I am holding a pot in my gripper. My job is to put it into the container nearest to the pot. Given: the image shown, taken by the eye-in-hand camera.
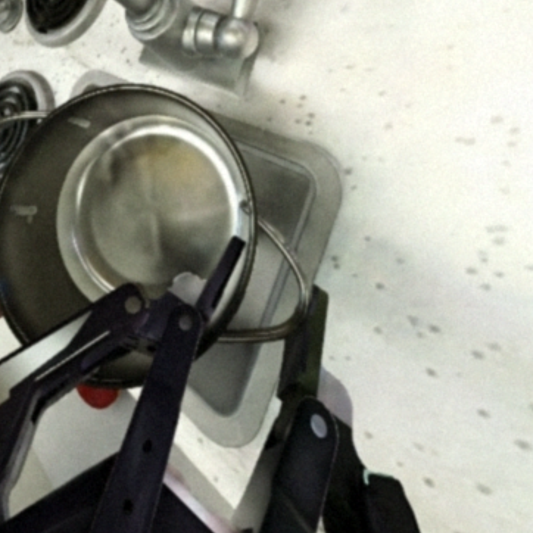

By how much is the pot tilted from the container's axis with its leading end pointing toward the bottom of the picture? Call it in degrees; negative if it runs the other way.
0

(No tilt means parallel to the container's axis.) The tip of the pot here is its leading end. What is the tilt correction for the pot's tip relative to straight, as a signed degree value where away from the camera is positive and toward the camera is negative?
-18°

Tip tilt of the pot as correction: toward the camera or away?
As correction, the tip should be tilted 18° toward the camera.

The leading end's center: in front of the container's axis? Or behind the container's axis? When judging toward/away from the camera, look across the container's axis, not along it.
in front

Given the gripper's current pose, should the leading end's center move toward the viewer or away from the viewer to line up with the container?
away

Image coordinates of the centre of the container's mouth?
(139, 210)

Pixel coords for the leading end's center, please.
(154, 207)

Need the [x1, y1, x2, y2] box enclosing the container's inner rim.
[27, 80, 324, 430]

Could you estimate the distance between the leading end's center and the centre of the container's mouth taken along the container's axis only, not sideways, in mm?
25.6

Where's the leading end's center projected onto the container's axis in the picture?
(116, 215)

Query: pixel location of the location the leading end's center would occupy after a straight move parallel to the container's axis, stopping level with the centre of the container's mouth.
(174, 203)
